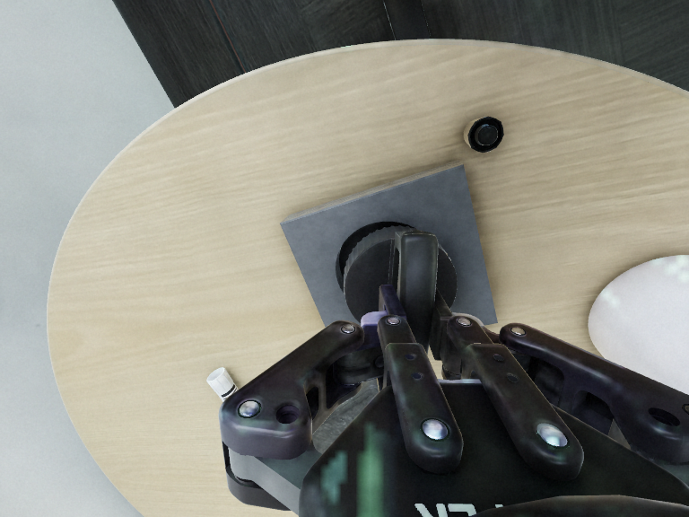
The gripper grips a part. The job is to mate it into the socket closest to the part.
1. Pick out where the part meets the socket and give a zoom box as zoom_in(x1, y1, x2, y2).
zoom_in(280, 160, 500, 380)
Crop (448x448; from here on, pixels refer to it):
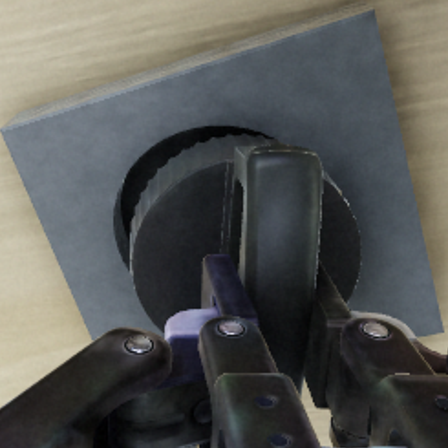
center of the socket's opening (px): x=219, y=229
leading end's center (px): x=235, y=235
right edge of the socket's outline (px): x=331, y=238
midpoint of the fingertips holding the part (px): x=258, y=289
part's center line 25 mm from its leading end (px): x=247, y=272
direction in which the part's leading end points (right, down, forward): [0.01, -0.38, 0.93]
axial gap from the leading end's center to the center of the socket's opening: 6.4 mm
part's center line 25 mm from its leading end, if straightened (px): x=234, y=274
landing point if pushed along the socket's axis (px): x=236, y=226
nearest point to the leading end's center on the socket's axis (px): x=218, y=238

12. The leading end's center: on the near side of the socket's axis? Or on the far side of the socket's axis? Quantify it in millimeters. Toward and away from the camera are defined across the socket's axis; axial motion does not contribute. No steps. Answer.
1.6 mm to the near side

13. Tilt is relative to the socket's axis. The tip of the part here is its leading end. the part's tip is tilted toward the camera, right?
no

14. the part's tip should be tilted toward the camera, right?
yes

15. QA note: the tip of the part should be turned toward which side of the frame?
Right

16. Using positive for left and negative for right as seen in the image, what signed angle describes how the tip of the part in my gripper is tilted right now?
9°
